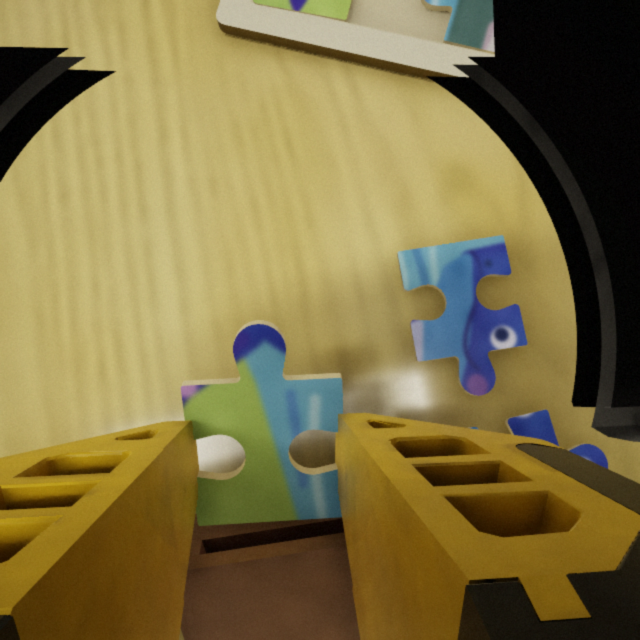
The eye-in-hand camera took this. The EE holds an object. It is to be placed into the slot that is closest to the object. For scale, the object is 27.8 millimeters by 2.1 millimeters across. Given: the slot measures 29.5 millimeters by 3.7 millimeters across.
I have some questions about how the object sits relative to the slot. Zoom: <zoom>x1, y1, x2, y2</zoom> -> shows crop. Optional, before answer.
<zoom>120, 260, 500, 640</zoom>
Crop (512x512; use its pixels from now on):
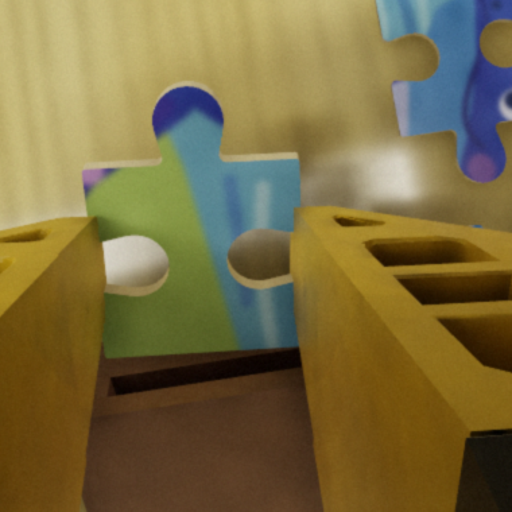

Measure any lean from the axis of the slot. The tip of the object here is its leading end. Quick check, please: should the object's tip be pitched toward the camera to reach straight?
No

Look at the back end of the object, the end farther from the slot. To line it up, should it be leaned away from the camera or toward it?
Toward it

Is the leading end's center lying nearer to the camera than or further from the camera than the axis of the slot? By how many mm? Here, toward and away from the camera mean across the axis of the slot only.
Nearer, 0.5 mm

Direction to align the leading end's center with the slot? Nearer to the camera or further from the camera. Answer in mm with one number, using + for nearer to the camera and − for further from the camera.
-0.5

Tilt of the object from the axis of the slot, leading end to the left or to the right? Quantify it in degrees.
Left, 7°

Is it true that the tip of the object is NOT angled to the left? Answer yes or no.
no

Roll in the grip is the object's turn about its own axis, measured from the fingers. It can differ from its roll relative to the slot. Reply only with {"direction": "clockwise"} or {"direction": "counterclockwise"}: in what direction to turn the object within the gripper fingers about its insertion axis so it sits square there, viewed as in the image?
{"direction": "counterclockwise"}

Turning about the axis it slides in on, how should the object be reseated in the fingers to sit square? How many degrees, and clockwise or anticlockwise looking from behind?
2 degrees anticlockwise
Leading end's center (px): [204, 347]
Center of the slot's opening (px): [208, 371]
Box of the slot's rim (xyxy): [106, 347, 310, 397]
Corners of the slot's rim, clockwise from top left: [110, 377], [307, 347], [310, 365], [106, 397]
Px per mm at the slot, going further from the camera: 5.0

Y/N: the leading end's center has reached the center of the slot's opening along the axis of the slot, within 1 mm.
No
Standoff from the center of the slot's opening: 5.0 mm
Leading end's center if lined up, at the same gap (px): [202, 345]
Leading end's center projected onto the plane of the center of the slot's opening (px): [210, 373]
